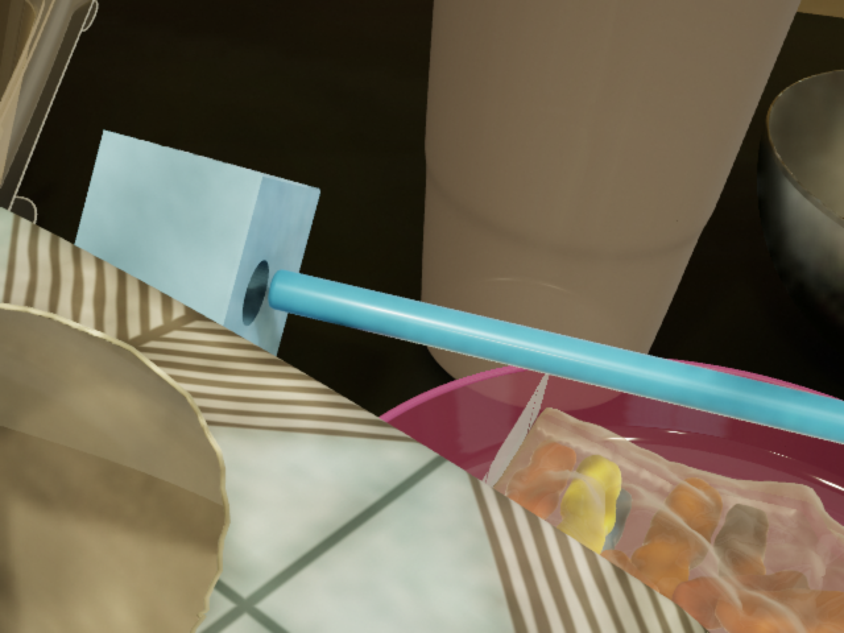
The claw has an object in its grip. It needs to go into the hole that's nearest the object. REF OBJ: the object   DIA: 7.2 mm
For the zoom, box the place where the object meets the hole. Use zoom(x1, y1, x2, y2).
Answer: zoom(210, 140, 450, 380)
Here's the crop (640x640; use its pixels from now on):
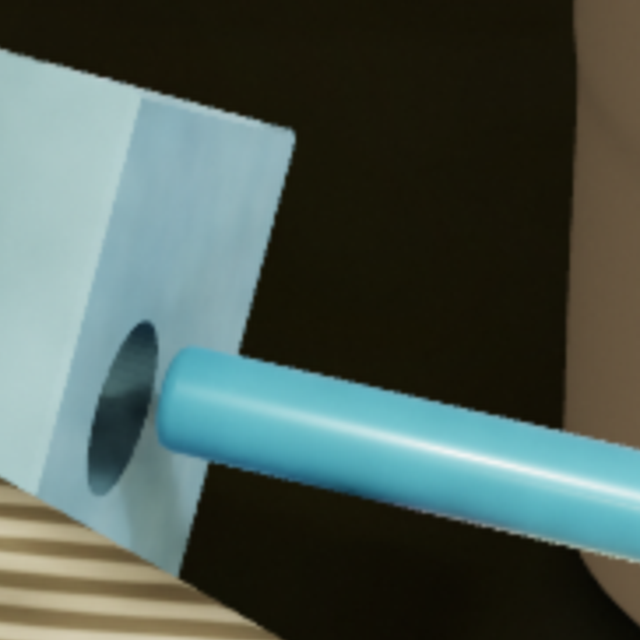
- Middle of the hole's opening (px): (122, 409)
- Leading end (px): (166, 394)
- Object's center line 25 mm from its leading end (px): (533, 481)
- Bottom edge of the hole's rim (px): (97, 497)
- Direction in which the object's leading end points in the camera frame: [-0.97, -0.23, 0.08]
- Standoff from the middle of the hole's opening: 3 mm
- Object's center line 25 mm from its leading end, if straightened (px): (525, 499)
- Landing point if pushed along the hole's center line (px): (124, 382)

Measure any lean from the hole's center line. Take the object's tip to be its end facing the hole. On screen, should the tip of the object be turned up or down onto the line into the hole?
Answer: up
